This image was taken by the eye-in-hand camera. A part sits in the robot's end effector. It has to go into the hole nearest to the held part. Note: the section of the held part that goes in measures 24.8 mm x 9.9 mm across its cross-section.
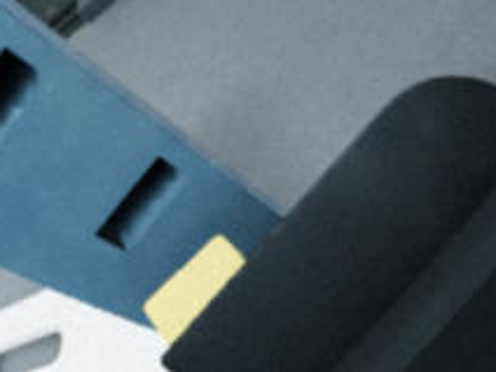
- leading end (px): [190, 276]
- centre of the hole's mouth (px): [142, 205]
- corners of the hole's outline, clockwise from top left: [158, 155], [190, 177], [128, 252], [94, 234]
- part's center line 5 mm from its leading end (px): [201, 291]
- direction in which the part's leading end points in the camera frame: [-0.60, -0.58, 0.55]
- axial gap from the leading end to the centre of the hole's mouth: 31.8 mm
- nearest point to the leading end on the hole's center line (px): [192, 276]
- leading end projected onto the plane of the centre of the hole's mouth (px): [140, 206]
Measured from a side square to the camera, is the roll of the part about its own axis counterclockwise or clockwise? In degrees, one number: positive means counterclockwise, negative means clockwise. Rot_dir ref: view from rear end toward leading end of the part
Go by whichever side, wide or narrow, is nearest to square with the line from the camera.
9
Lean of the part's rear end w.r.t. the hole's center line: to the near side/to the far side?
far side
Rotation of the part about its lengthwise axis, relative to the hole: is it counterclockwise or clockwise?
clockwise
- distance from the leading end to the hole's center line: 0.5 mm
